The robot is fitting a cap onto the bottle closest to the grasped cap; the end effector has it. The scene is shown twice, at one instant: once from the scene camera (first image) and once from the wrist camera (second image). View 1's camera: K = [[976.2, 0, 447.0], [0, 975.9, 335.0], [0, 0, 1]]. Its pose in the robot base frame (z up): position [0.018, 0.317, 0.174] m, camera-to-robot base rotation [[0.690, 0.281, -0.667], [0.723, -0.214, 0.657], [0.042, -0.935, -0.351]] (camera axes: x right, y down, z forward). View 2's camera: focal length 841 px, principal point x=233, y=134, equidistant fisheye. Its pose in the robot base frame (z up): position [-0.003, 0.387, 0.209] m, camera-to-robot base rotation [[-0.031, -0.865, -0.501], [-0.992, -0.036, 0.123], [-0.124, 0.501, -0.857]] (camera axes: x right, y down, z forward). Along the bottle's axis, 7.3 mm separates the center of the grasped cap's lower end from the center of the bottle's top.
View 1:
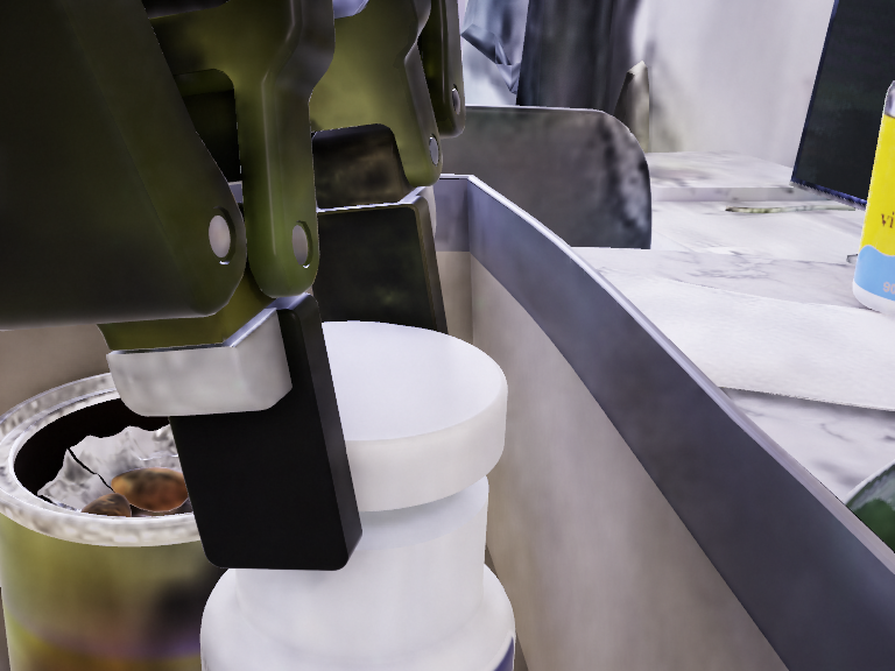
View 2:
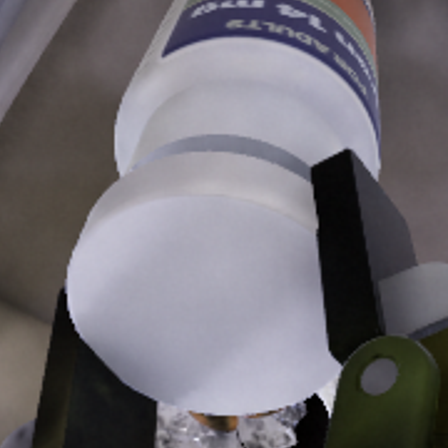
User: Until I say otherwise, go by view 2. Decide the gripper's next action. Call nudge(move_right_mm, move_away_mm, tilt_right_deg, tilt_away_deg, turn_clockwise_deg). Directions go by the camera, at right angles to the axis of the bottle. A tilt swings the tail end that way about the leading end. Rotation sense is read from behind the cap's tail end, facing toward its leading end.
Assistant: nudge(0.0, -1.7, 0, 1, 0)

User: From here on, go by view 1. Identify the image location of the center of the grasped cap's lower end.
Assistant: x=357, y=433

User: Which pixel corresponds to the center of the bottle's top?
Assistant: x=361, y=478

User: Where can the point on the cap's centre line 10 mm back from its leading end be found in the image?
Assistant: x=357, y=376

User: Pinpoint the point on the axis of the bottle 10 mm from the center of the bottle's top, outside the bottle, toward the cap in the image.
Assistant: x=362, y=422

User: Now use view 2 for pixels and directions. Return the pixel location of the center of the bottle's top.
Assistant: x=227, y=239

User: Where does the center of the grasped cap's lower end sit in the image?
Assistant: x=220, y=274

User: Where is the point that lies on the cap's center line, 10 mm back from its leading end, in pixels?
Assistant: x=212, y=314

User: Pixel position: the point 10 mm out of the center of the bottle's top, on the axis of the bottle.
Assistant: x=219, y=277

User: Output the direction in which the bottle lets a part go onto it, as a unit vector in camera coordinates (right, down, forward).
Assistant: [0.12, -0.50, 0.86]

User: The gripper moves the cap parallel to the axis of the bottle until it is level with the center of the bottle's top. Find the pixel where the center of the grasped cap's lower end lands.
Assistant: x=226, y=247

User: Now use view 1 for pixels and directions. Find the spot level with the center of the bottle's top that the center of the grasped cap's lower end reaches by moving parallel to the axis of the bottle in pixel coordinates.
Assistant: x=356, y=474

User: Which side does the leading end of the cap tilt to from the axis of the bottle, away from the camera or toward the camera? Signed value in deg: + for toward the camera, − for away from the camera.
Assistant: -1

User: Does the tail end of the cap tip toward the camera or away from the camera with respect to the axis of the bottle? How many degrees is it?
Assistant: Toward, 1°

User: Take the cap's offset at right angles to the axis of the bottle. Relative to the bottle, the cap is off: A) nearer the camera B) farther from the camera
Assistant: B

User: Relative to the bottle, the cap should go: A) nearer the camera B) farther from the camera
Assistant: A
